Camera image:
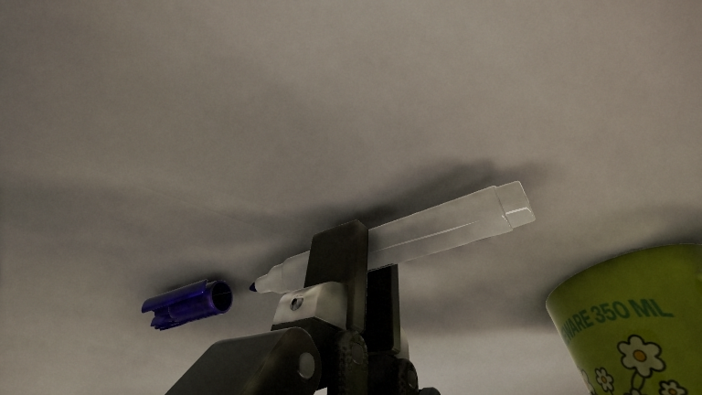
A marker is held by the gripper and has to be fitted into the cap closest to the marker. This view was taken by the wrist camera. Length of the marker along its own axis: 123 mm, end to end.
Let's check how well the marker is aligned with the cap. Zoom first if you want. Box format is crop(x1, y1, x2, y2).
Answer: crop(170, 220, 310, 360)
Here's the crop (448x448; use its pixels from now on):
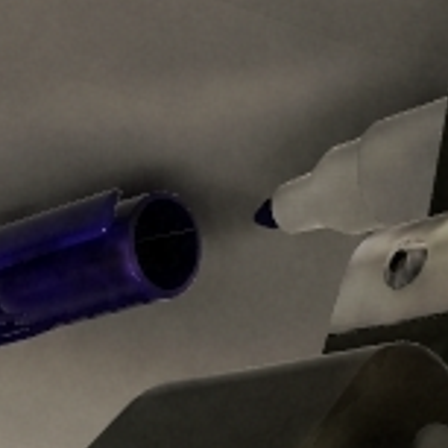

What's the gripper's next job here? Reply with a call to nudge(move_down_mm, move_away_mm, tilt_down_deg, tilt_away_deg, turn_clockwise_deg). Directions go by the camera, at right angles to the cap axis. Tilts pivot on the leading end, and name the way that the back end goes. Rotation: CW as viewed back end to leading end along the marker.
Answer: nudge(0.0, -4.6, 2, 14, 0)

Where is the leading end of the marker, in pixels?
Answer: (256, 218)

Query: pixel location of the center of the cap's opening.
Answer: (166, 243)

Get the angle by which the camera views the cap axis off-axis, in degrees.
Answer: 50°

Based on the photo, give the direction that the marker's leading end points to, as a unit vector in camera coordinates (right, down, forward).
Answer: [-0.81, 0.35, 0.47]

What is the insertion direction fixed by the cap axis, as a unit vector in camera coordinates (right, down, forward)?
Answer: [-0.92, 0.30, 0.25]

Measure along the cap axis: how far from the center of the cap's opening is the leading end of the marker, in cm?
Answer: 1.25 cm

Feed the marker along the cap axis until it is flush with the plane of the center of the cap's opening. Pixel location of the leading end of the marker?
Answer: (187, 237)

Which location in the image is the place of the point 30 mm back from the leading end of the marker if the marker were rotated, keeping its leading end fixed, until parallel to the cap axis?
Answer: (435, 169)
